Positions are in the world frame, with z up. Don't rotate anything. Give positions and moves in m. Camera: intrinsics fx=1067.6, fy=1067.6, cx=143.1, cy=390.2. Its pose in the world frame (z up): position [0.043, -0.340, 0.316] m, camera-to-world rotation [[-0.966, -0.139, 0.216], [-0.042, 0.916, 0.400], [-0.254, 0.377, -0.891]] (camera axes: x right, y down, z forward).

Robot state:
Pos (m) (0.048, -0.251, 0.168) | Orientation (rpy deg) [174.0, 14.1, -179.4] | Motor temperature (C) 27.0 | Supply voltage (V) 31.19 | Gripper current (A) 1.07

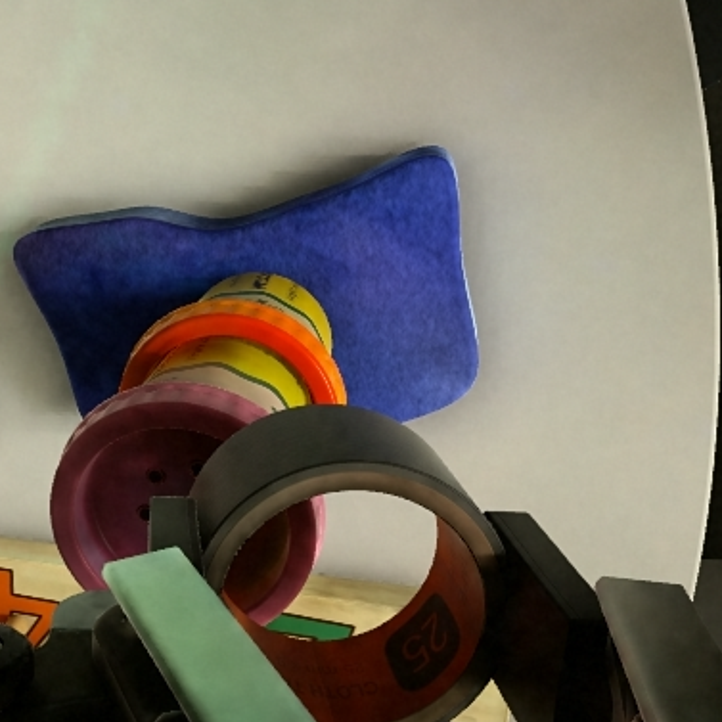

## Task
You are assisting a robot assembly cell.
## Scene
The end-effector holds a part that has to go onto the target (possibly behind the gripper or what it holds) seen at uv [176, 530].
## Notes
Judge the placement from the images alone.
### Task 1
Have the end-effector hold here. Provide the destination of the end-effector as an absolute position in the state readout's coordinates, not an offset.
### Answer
(0.048, -0.251, 0.168)
